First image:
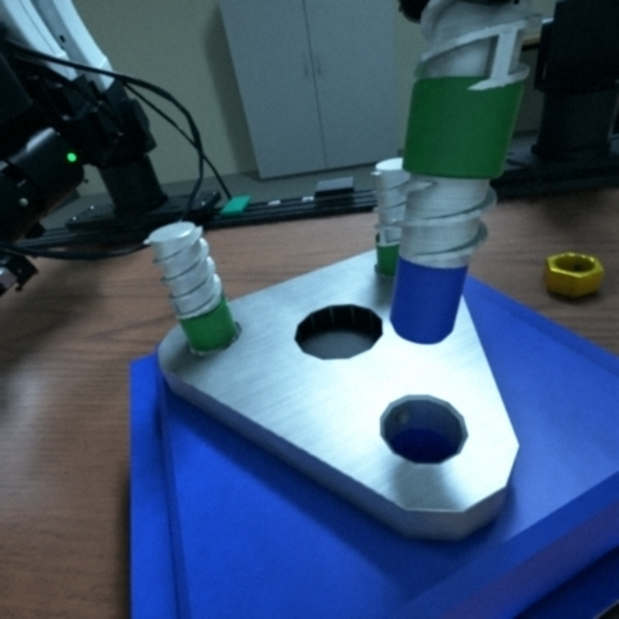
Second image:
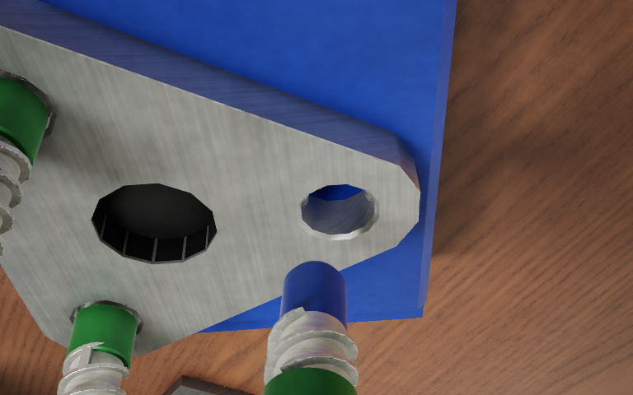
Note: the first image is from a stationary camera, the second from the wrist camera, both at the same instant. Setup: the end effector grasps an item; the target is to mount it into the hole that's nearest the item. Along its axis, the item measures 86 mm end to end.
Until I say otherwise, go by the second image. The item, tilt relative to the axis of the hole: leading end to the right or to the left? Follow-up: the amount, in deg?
Right, 3 degrees
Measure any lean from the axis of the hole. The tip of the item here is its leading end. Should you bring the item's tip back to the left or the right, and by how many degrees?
The left, 3°
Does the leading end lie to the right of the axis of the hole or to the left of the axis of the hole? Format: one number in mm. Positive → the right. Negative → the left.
-7.5
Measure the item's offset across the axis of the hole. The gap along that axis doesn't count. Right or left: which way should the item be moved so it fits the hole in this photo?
right
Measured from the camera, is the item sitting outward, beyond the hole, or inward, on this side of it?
Inward
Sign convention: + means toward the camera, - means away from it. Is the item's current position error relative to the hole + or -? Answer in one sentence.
The error is +.
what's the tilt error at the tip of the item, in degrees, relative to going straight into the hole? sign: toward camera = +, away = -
-14°
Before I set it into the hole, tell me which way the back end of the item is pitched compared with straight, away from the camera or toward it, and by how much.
Toward the camera by 14°
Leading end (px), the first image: [418, 332]
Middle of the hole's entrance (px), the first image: [422, 426]
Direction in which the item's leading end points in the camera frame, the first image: [-0.04, 0.89, 0.45]
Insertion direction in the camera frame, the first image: [0.17, 0.81, 0.56]
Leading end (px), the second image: [314, 279]
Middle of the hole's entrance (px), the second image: [338, 213]
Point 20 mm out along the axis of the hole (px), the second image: [343, 269]
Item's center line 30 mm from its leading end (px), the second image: [311, 368]
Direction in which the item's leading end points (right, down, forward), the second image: [0.02, -0.54, 0.84]
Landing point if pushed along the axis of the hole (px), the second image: [310, 204]
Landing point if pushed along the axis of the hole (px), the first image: [419, 401]
